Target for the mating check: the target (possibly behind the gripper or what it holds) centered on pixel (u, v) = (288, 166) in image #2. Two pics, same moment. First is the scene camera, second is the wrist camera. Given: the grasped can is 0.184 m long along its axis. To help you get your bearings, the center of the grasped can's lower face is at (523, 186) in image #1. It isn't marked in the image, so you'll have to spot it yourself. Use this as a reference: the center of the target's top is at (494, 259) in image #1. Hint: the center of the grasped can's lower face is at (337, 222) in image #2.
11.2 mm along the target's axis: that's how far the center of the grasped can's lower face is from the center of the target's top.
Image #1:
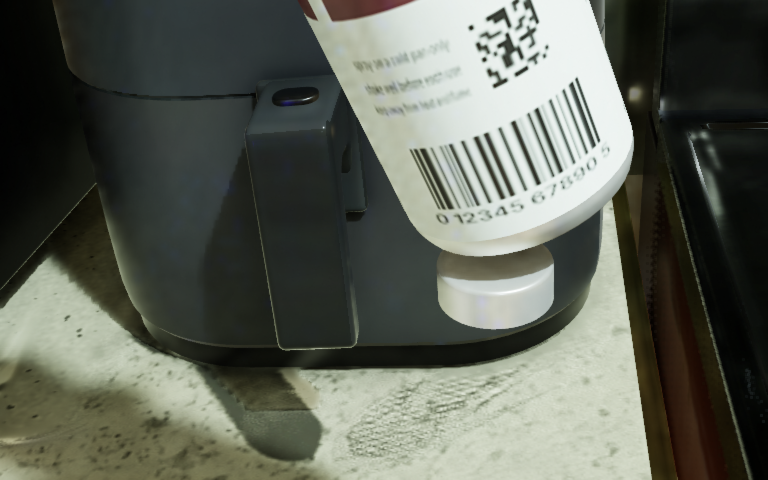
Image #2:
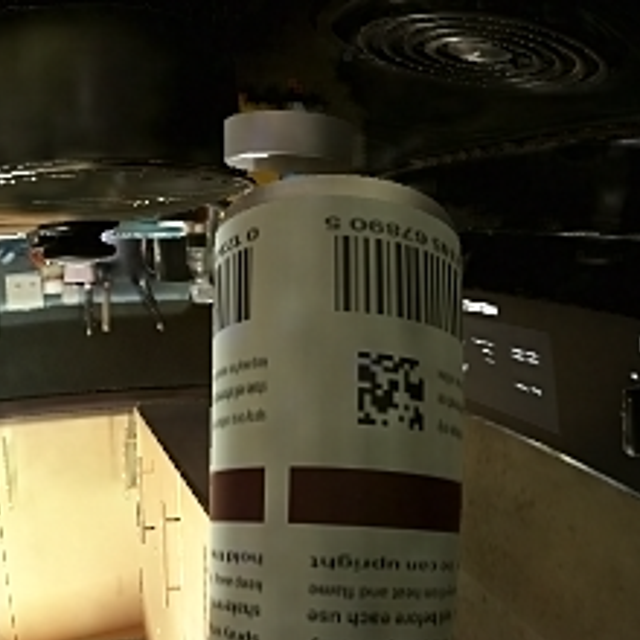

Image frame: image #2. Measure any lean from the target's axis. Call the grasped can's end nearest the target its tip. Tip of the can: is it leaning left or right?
Left.
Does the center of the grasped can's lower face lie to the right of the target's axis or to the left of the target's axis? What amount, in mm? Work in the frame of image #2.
10 mm right
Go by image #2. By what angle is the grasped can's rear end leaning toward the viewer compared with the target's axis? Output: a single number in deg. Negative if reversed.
20
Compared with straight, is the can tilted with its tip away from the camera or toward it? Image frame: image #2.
It's tilted with its tip away from the camera.
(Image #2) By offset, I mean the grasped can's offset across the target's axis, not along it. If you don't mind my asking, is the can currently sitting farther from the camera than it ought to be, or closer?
farther
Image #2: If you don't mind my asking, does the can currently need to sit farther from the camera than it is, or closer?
closer
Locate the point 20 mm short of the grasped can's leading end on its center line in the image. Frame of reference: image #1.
(492, 113)
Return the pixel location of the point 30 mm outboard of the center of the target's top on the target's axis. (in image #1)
(491, 136)
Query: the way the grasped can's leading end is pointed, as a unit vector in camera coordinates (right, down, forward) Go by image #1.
[0.41, 0.76, 0.50]
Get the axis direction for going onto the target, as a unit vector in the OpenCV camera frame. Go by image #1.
[0.08, 0.86, 0.51]
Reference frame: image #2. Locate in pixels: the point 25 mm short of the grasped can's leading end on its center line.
(338, 325)
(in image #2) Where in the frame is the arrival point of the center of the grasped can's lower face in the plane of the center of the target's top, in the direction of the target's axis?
(338, 175)
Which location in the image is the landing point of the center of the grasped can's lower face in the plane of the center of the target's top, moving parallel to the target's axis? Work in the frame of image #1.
(524, 228)
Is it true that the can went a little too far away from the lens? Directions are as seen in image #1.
Yes
